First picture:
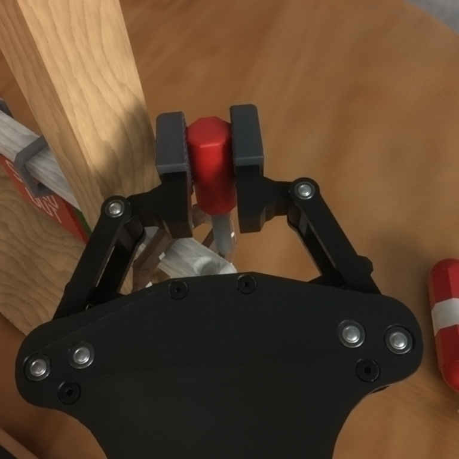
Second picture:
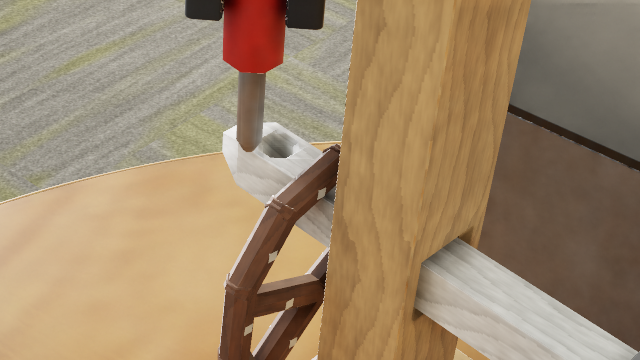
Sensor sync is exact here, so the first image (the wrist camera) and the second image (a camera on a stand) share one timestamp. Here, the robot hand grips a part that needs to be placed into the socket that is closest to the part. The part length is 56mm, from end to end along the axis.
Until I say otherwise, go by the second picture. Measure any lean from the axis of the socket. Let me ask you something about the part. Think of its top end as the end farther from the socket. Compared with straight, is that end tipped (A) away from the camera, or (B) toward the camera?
B

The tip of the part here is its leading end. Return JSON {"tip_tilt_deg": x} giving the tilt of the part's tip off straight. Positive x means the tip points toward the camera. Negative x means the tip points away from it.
{"tip_tilt_deg": -4.3}

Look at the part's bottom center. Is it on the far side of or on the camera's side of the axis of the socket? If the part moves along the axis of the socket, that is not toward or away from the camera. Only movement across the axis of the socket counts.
camera's side
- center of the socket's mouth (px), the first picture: [207, 267]
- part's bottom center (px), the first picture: [224, 252]
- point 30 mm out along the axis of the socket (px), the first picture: [196, 216]
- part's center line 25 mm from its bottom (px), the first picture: [218, 205]
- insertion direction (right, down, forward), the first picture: [0.07, 0.58, 0.81]
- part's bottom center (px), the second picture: [248, 149]
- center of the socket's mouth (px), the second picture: [278, 145]
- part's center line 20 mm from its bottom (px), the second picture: [251, 81]
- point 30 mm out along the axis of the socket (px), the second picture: [286, 37]
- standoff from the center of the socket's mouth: 1.8 mm
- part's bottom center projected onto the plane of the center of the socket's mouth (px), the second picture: [248, 155]
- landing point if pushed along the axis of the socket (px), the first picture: [225, 255]

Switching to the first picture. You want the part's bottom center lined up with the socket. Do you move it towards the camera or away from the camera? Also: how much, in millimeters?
3.8 mm towards

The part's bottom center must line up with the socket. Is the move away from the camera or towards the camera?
towards
